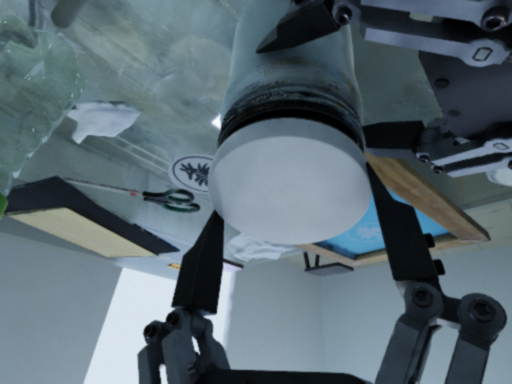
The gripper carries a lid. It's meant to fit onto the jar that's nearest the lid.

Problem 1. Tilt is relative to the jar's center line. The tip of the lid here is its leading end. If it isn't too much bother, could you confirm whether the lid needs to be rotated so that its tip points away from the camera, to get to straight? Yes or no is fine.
No
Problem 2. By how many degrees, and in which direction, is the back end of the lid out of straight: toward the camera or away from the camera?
11°, toward the camera
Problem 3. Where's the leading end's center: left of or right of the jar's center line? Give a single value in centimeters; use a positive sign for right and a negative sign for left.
-0.07
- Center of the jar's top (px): (288, 162)
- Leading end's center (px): (287, 185)
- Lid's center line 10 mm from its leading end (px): (286, 198)
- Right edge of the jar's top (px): (363, 163)
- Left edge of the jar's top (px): (218, 162)
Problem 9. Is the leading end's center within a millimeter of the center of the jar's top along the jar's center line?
No
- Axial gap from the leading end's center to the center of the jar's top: 1.61 cm
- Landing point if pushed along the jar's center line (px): (287, 162)
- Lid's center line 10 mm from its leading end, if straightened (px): (286, 200)
